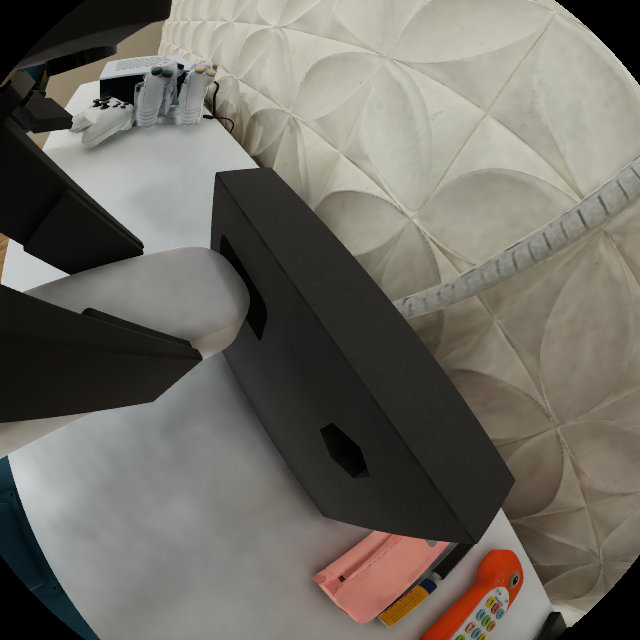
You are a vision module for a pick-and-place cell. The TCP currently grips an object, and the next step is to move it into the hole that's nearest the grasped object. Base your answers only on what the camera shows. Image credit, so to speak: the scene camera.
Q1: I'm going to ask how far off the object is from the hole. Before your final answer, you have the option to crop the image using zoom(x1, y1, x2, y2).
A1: zoom(110, 190, 320, 400)
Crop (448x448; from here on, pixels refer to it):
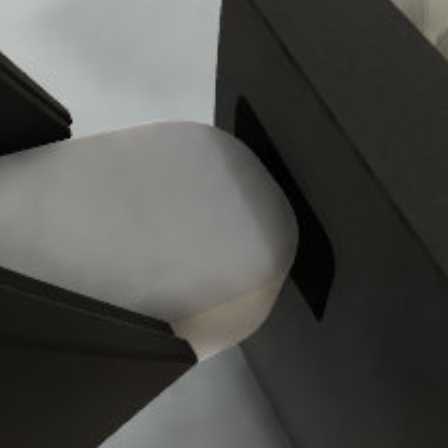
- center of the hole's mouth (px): (275,204)
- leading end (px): (262,206)
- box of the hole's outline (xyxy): [232, 96, 334, 321]
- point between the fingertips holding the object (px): (66,263)
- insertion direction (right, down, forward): [0.78, -0.33, 0.53]
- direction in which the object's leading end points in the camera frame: [0.61, -0.31, 0.73]
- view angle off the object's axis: 58°
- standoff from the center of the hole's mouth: 2.8 mm
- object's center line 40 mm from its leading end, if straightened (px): (65,273)
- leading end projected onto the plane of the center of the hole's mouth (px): (274,202)
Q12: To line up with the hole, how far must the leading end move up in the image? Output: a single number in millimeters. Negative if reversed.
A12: -0.4
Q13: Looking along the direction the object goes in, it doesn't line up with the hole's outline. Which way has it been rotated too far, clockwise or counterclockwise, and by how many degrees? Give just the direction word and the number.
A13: clockwise 2
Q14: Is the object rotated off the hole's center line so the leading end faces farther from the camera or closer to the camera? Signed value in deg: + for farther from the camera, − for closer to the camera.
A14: 15
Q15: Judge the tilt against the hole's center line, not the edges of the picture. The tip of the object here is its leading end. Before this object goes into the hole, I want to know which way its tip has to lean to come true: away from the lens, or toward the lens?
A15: Toward the lens
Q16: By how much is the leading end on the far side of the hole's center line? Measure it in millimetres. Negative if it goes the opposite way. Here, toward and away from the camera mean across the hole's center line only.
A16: 0.0
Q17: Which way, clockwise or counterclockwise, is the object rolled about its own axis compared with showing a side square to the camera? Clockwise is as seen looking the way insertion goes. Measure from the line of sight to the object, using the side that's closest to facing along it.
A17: counterclockwise
